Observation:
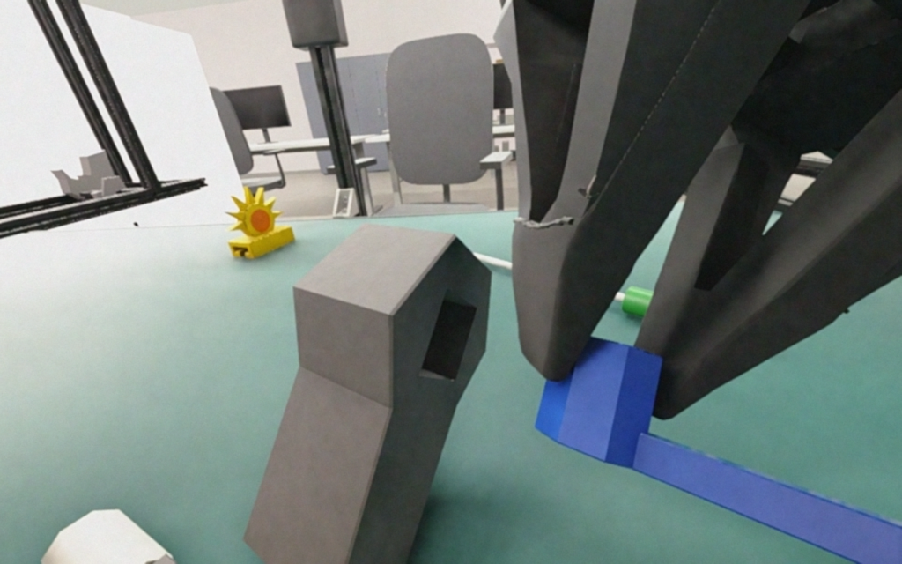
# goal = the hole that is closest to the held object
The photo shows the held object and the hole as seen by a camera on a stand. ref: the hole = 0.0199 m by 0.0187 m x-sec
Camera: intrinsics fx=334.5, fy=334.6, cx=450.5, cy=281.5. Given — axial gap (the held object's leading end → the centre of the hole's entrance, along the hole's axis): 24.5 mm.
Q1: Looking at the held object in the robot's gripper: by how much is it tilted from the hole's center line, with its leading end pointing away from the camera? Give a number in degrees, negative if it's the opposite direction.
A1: 1
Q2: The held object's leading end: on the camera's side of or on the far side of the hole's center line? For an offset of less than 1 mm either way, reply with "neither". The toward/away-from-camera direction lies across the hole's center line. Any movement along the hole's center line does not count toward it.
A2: neither
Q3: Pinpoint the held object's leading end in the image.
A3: [550, 379]
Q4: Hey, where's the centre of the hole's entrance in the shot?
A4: [451, 337]
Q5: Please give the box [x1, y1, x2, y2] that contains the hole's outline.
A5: [418, 288, 477, 380]
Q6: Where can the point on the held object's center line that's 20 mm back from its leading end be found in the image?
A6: [663, 416]
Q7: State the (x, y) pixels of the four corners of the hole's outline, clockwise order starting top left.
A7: [446, 288], [477, 308], [455, 380], [418, 376]
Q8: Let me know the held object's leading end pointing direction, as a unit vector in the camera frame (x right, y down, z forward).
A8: [-0.85, -0.18, 0.50]
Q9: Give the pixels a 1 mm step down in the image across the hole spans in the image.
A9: 4.2
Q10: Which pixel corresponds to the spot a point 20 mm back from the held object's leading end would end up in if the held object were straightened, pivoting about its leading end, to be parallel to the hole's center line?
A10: [663, 415]
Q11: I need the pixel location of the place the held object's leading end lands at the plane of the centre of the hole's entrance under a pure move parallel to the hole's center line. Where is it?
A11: [448, 347]
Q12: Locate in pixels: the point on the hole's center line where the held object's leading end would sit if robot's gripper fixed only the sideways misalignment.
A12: [552, 368]
